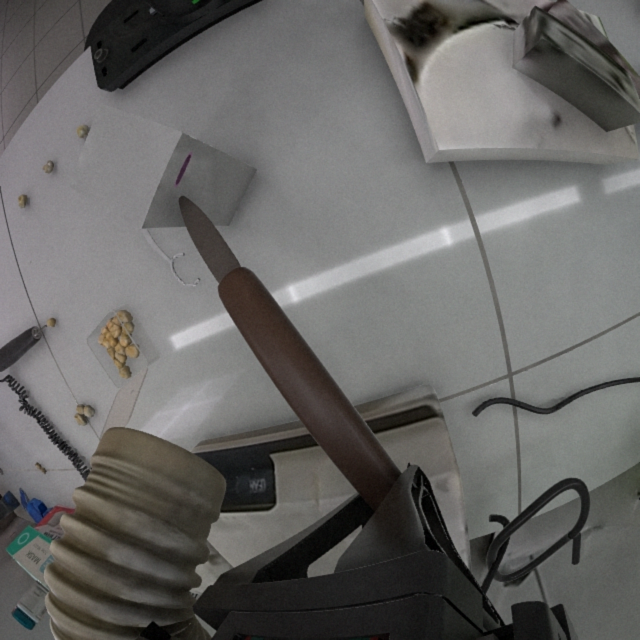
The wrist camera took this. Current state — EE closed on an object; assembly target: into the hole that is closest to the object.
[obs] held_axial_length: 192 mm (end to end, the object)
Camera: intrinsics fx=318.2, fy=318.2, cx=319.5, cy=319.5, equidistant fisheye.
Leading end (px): (180, 197)
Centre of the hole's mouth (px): (183, 169)
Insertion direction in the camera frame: [-0.87, -0.50, -0.02]
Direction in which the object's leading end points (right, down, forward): [-0.58, -0.81, 0.04]
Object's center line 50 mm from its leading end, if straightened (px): (281, 251)
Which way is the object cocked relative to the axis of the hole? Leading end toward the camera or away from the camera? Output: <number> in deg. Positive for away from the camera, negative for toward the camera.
8
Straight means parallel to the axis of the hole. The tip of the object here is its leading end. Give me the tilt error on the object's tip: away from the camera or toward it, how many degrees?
Away from the camera, 8°
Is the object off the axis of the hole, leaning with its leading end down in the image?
No
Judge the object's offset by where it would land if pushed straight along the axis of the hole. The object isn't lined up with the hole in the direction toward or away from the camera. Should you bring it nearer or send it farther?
Nearer
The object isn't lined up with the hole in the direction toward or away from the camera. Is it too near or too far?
Too far
